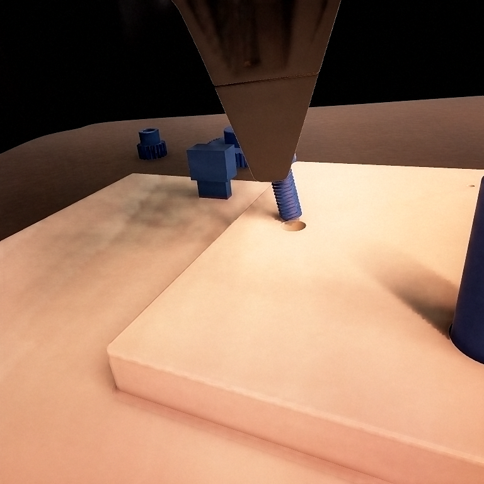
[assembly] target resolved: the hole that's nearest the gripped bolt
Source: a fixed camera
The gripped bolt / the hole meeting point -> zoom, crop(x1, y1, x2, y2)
crop(250, 160, 350, 260)
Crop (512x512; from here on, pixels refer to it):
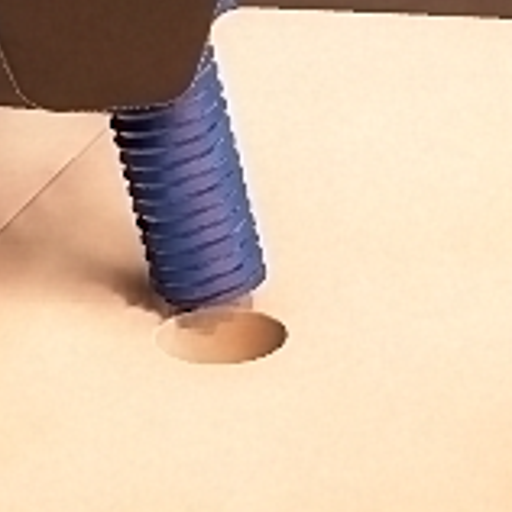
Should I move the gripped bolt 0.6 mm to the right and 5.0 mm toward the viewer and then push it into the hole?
Not yet. Swing the gripped bolt's back end 11° to the right and 3° away from the viewer, pivoting on its leading end. Then make that move, and slide it straight in.
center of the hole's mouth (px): [220, 334]
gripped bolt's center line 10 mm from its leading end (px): [179, 156]
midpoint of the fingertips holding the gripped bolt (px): [136, 61]
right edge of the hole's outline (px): [286, 332]
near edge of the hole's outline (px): [221, 363]
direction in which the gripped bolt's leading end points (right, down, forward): [0.28, 0.84, 0.47]
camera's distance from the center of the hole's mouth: 14.6 cm
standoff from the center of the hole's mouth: 1.8 mm
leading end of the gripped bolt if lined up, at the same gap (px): [219, 311]
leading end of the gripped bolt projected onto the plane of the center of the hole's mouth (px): [211, 304]
